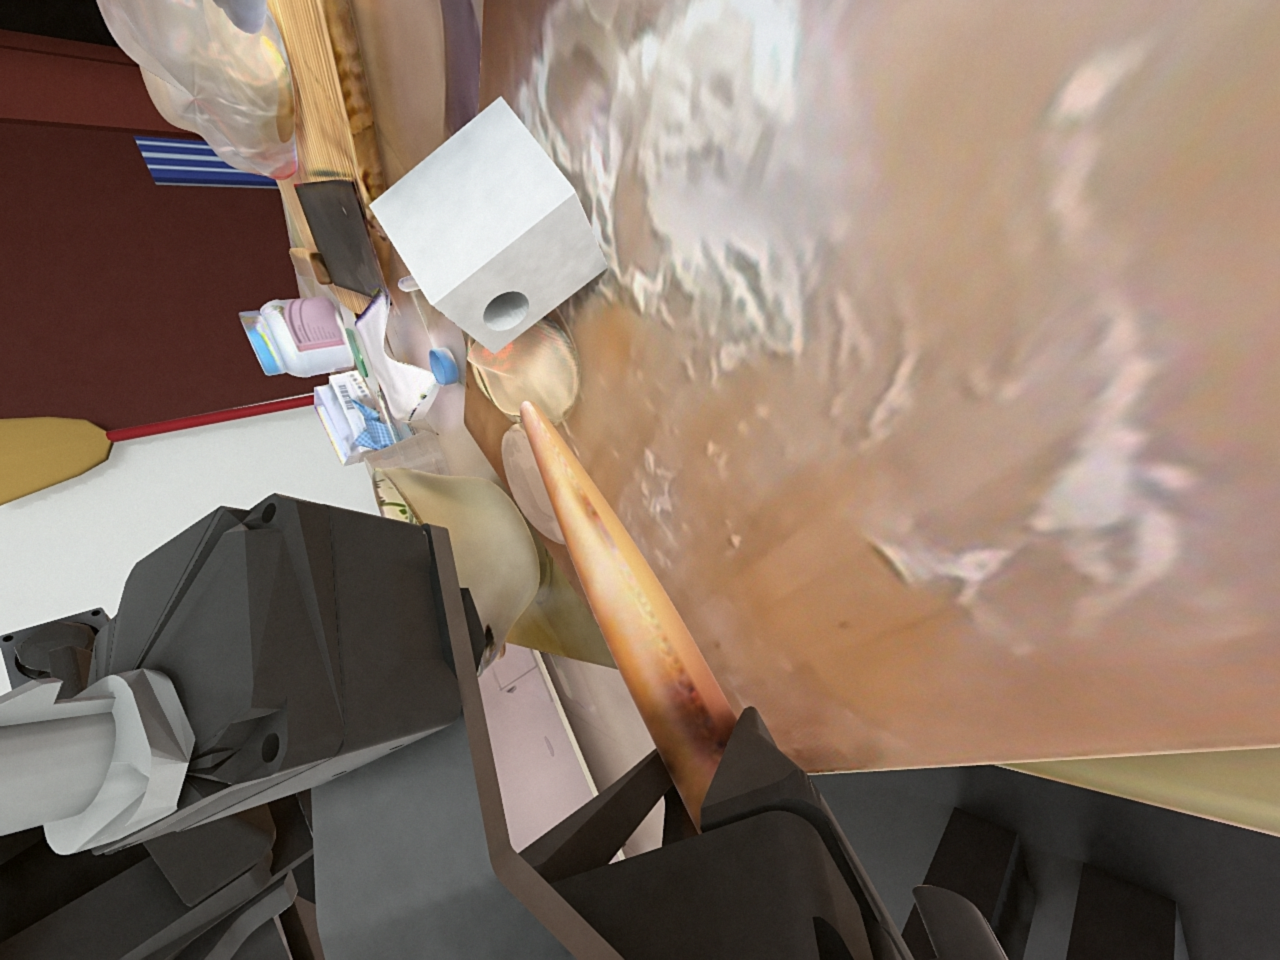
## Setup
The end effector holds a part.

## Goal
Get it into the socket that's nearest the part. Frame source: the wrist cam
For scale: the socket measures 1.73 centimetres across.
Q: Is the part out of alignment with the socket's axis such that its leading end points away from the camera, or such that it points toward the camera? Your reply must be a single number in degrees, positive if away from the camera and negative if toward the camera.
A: -9

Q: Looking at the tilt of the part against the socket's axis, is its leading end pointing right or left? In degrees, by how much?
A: right, 5 deg

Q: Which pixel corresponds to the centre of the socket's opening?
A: [506, 311]

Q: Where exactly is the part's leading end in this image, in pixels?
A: [525, 402]

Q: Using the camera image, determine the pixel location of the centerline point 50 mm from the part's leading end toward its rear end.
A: [595, 537]

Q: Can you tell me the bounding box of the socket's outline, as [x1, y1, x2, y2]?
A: [483, 291, 528, 330]

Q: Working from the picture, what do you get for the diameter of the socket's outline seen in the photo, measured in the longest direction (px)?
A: 50 px

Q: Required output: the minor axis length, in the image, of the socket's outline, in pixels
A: 35 px

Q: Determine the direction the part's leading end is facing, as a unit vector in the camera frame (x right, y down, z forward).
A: [-0.47, -0.88, 0.07]

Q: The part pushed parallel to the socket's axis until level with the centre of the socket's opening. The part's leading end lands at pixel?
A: [476, 327]

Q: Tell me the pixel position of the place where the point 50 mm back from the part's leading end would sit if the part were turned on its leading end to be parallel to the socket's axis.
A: [606, 528]
